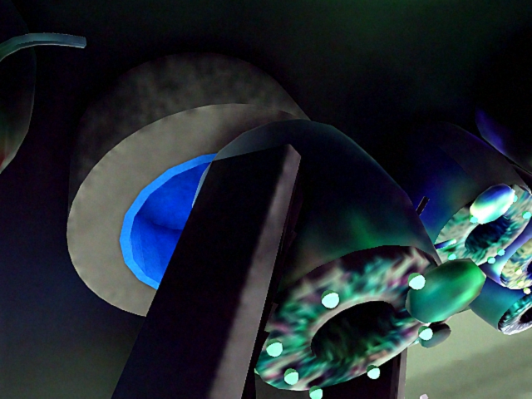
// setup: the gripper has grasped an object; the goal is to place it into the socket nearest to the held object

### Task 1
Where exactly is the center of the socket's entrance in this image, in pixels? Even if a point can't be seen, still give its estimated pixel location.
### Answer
[220, 232]

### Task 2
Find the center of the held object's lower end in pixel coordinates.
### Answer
[278, 194]

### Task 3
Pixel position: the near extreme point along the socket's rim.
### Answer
[185, 169]

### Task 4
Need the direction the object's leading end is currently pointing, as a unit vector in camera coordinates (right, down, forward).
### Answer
[-0.30, -0.60, 0.74]

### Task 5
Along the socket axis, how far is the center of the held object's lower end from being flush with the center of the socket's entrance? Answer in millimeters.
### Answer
5 mm

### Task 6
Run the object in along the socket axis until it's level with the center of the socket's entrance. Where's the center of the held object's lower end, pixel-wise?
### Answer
[272, 184]

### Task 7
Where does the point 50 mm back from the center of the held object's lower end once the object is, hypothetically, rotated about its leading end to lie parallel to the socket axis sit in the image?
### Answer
[365, 347]

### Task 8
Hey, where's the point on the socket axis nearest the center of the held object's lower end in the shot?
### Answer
[224, 243]

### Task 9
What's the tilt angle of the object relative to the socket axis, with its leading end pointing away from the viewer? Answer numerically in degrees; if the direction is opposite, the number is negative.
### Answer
1

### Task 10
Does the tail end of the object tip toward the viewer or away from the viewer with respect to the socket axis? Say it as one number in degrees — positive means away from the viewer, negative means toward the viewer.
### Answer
-1

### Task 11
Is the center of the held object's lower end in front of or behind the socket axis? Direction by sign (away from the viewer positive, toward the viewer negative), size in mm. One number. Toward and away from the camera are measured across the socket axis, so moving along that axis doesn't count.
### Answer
-9

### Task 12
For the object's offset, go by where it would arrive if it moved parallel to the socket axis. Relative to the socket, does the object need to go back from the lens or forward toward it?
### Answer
Back from the lens, 9 mm.

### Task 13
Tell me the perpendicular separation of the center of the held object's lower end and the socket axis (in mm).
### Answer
22 mm
